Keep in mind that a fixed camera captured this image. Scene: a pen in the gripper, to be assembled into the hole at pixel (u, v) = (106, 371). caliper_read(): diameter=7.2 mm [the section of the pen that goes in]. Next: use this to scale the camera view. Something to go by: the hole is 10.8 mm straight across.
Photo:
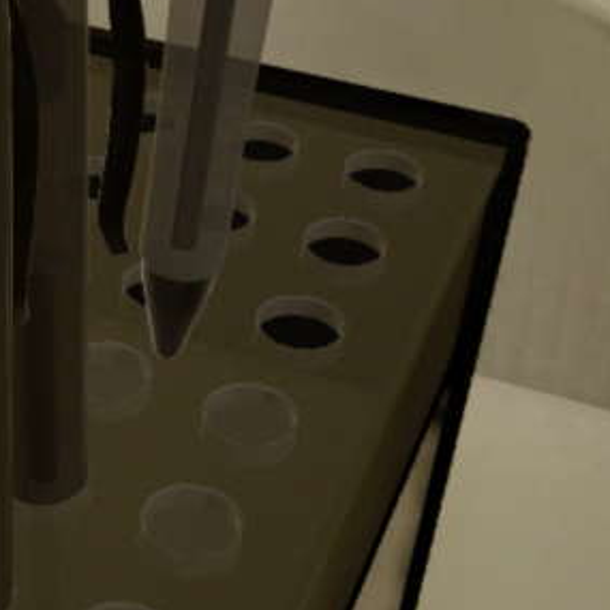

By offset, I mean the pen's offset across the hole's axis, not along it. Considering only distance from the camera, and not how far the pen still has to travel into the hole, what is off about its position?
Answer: It is too far from the camera
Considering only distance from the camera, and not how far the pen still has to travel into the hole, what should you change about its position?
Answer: Move it closer to the camera
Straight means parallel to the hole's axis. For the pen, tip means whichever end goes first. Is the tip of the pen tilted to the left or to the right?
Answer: The tip is tilted to the left.
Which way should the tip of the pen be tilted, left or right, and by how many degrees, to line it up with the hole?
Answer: Right, 4 degrees
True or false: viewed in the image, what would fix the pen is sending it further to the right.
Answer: False
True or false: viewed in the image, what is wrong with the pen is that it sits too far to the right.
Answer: True
